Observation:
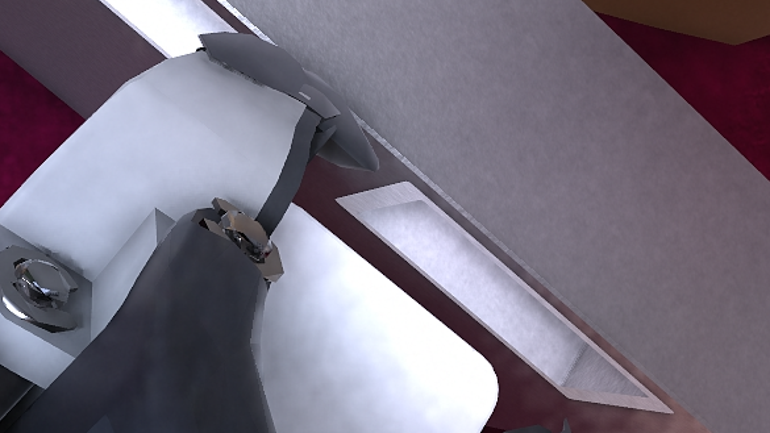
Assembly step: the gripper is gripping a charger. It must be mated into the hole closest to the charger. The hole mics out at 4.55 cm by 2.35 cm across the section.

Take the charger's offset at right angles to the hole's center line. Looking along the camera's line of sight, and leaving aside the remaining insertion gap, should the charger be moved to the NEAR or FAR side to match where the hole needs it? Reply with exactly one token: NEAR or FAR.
FAR
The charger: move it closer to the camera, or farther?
Farther
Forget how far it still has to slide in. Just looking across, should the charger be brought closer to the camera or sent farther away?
farther away
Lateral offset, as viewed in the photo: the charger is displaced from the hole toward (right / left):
Left
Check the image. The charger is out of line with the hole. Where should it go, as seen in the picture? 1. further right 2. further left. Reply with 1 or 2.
1
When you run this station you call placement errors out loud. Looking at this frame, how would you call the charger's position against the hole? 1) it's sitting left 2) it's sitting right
1
